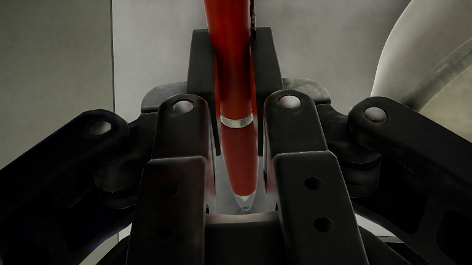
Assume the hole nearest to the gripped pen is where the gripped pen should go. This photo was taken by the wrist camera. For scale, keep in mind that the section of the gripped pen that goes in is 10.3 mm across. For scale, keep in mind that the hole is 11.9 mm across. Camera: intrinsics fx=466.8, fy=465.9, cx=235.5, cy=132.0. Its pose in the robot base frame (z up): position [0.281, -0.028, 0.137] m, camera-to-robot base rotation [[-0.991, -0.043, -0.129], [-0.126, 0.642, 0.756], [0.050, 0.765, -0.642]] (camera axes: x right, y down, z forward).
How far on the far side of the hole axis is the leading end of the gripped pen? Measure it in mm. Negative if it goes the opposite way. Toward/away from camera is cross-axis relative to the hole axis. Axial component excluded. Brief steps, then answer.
Leading end at (246, 208), hole at (247, 218)
Gap along the axis ≈ 7.5 mm
Pushed straight in, it lands at (247, 217)
Its miss has a component of 0.8 px away from the camera
Scale that way ≈ 2.07 px/mm
Offset = 0.8 / 2.07 = 0.4 mm
Final answer: 0.4
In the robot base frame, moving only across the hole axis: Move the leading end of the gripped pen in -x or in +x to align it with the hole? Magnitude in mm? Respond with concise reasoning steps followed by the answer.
Move right ≈ -0.1 mm, along [-0.98, -0.21, -0.05]
Move away from the camera ≈ -0.4 mm, along [0.05, 0.01, -1.00]
x: -0.1 × -0.98 + -0.4 × 0.05 = 0.1 mm
Final answer: +x, 0.1 mm
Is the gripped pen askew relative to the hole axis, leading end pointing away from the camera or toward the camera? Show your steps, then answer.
If it were straight, the gripped pen would be seen about 31° from end-on
It's seen about 37° from end-on
Its back end leans 37 - 31 = 6° away from the camera, so its leading end points toward the camera
Final answer: Toward
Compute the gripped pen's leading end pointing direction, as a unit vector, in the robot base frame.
[-0.19, 0.98, 0.11]
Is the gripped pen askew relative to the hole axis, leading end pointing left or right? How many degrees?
Left, 1°
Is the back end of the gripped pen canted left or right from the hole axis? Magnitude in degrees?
Right, 1°
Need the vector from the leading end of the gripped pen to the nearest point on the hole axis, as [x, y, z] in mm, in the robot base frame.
[0.0, 0.0, 0.4]
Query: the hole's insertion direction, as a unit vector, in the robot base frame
[-0.21, 0.98, 0.00]
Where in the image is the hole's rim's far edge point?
(245, 206)
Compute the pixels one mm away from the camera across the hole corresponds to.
2.1
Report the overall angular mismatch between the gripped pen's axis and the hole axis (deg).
6°
